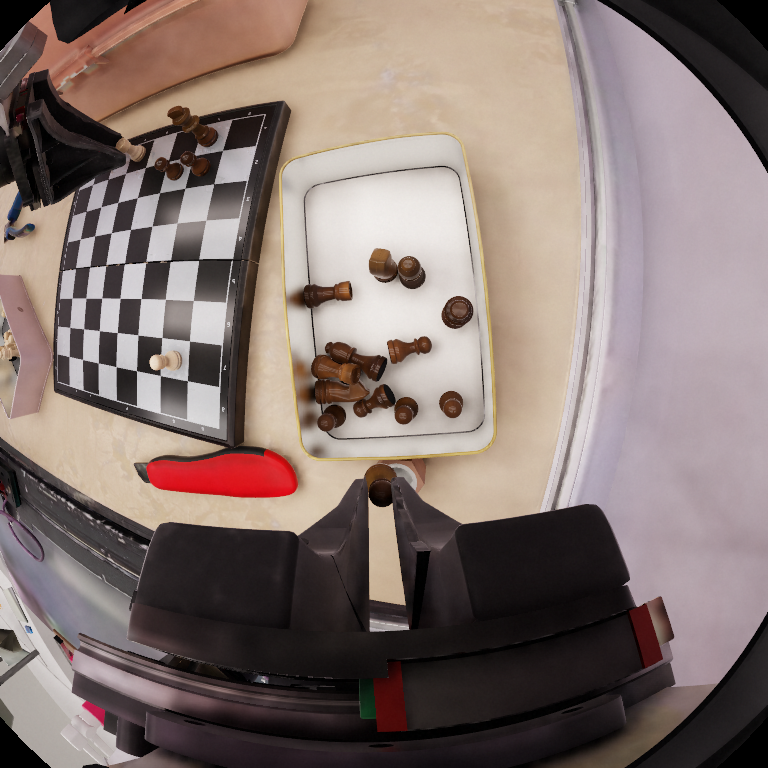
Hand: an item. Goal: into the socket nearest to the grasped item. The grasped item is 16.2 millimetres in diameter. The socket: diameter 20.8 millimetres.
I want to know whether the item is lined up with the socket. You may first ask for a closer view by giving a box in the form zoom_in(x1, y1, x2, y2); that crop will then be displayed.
zoom_in(290, 340, 470, 520)
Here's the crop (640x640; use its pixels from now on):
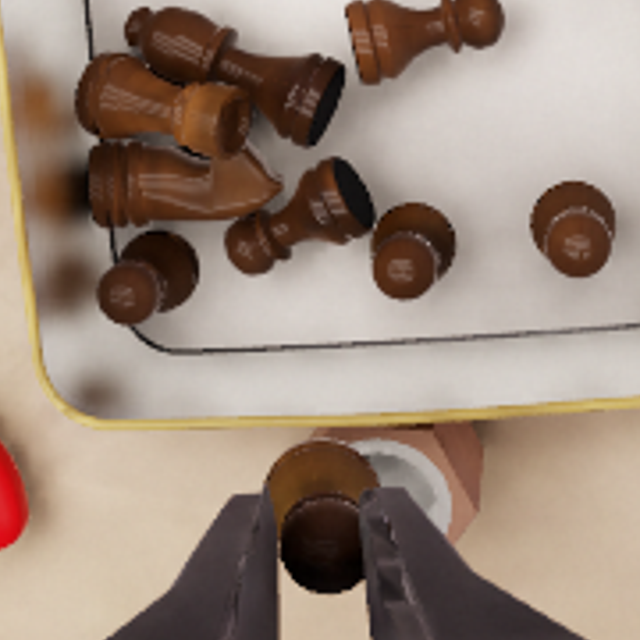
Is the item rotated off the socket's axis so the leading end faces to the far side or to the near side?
far side
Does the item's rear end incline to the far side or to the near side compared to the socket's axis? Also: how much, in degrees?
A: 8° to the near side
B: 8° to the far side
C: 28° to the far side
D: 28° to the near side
A
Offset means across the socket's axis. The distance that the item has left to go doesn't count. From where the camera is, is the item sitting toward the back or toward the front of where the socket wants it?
front
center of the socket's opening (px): (378, 506)
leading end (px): (320, 490)
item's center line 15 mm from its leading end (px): (325, 525)
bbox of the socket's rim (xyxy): [321, 452, 436, 558]
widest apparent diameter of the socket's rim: 116 px
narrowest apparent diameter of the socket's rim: 104 px
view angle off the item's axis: 17°
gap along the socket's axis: 46.7 mm
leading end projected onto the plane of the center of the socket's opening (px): (362, 388)
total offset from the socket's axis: 22.5 mm
